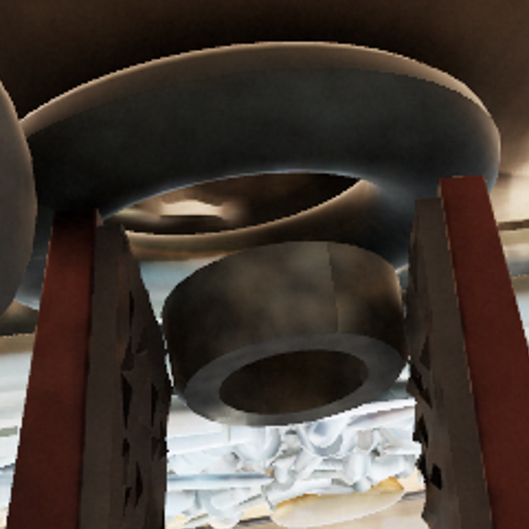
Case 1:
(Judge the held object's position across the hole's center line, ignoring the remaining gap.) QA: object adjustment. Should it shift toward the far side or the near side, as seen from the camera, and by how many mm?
Near side, 2 mm

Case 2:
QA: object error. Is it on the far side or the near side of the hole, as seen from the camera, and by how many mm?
Far side, 2 mm

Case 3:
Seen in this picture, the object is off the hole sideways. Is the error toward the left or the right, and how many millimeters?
Toward the right, 3 mm

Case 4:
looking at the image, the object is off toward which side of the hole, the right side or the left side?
the right side

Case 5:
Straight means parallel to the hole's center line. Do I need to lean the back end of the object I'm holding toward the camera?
No.

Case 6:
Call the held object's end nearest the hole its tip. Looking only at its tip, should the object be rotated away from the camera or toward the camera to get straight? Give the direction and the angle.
Toward the camera, 11°

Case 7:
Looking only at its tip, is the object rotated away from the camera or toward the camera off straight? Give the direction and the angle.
Away from the camera, 11°
